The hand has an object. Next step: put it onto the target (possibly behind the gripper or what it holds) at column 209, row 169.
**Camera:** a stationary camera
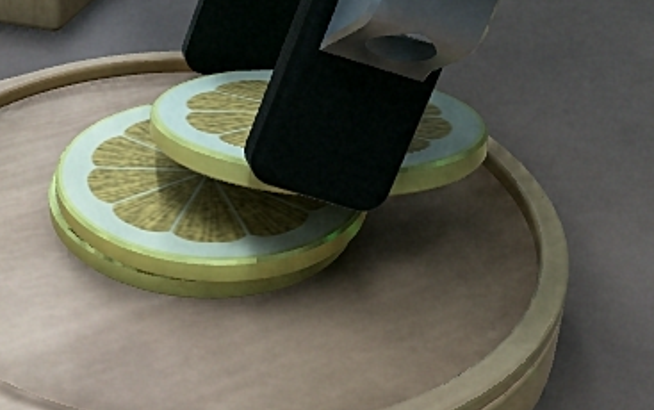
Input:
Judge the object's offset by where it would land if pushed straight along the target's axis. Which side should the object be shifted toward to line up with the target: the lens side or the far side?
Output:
the far side

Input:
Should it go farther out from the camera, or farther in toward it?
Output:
Farther out from the camera, 2.6 mm.

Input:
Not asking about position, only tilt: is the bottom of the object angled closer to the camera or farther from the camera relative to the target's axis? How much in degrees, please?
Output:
closer, 10 deg

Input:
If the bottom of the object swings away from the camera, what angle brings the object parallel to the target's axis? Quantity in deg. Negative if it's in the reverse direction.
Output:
10

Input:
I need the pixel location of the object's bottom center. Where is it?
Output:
[313, 135]

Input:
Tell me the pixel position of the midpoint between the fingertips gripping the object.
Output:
[256, 145]

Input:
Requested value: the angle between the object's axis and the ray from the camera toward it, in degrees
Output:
71 deg

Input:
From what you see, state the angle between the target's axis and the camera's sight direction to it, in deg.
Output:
59 deg

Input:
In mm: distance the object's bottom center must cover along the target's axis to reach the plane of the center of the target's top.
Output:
10.0 mm

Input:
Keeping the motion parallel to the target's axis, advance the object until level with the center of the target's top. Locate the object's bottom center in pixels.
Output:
[309, 183]
